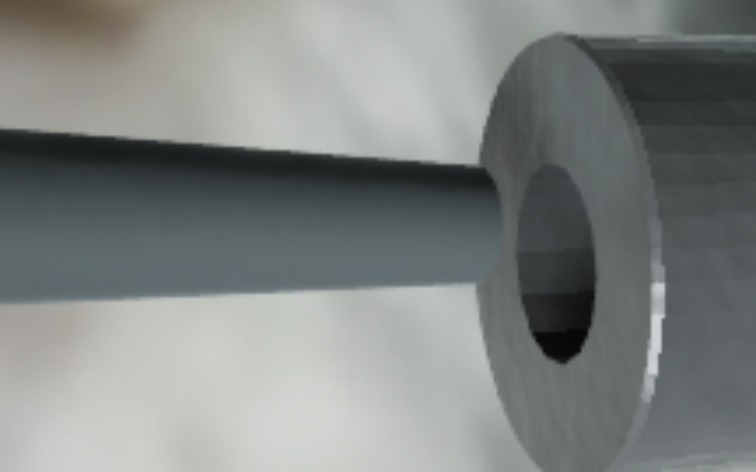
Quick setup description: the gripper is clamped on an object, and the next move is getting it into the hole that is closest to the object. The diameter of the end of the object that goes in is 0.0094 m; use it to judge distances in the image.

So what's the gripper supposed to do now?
Tilt the object's back end 3° toward the bottom of the picture and 4° away from the viewer, pivoting on its leading end. Move the object 2.8 mm toward the bottom of the picture and 3.2 mm away from the viewer. Then push it straight in.
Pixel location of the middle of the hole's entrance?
x=554, y=264
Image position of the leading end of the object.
x=476, y=224
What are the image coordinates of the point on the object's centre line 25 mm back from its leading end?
x=71, y=217
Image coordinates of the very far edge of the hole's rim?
x=516, y=264
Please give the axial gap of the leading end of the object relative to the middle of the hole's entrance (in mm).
6.6 mm
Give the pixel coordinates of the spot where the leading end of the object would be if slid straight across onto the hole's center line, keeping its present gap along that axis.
x=461, y=268
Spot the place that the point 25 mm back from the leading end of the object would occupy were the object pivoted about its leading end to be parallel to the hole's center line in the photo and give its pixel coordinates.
x=64, y=239
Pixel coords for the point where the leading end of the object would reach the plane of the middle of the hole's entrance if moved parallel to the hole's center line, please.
x=571, y=221
